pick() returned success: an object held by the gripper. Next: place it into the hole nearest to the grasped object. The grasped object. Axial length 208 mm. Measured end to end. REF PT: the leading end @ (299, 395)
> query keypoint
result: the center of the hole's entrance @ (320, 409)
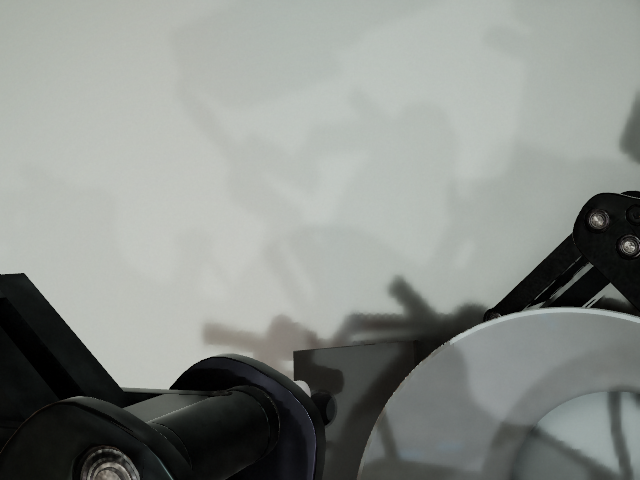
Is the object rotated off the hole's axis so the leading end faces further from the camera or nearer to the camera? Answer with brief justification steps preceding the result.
If it were straight, the object would be seen about 30° from end-on
It's seen about 38° from end-on
Its rear end leans 38 - 30 = 8° further from the camera, so its leading end points nearer to the camera
Final answer: nearer
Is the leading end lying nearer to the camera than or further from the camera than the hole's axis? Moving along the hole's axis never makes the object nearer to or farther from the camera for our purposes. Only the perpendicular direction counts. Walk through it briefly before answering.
Leading end at (299, 395), hole at (320, 409)
Gap along the axis ≈ 29.1 mm
Pushed straight in, it lands at (347, 399)
Its miss has a component of 25.9 px nearer to the camera
Scale that way ≈ 2.91 px/mm
Offset = 25.9 / 2.91 = 8.9 mm
Final answer: nearer
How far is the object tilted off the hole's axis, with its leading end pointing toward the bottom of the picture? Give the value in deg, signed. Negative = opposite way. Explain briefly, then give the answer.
Leading end at (299, 395)
10 mm back along its center line: (276, 398)
If it were straight, that would be at (280, 393)
The difference has a component of 5.1 px toward the bottom of the picture
At about 3.97 px/mm, that's 5.1 / 3.97 = 1.3 mm
Its rear end leans asin(1.3 / 10) = 7° that way, so its leading end points toward the top of the picture
Final answer: -7
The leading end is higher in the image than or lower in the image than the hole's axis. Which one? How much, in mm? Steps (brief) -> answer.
Leading end at (299, 395), hole at (320, 409)
Gap along the axis ≈ 29.1 mm
Pushed straight in, it lands at (347, 399)
Its miss has a component of 12.1 px toward the top of the picture
Scale that way ≈ 3.35 px/mm
Offset = 12.1 / 3.35 = 3.6 mm
Final answer: higher, 3.6 mm
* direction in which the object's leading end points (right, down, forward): [0.59, 0.09, 0.80]
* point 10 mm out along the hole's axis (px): (304, 408)
